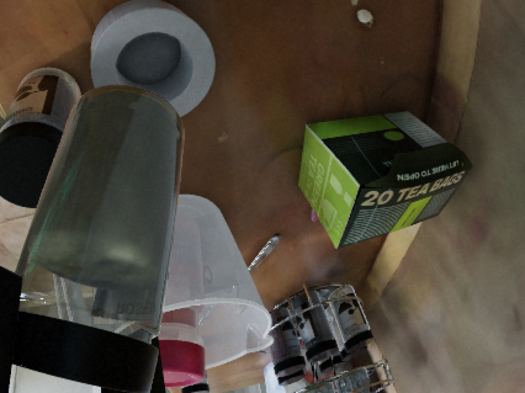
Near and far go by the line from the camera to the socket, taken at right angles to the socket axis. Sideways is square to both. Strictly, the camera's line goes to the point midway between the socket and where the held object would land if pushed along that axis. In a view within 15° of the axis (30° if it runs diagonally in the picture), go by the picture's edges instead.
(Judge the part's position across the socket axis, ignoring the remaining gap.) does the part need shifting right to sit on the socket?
yes

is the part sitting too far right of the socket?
no

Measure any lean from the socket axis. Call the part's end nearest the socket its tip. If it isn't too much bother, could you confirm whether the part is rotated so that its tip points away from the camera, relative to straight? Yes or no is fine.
No

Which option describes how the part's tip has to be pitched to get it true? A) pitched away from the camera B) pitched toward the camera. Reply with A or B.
A

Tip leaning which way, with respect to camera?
Toward the camera.

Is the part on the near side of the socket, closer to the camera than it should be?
Yes

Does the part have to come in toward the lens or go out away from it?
out

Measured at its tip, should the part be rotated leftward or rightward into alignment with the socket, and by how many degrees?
Leftward, 18°

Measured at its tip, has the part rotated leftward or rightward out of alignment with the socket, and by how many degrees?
Rightward, 18°

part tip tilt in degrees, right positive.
18
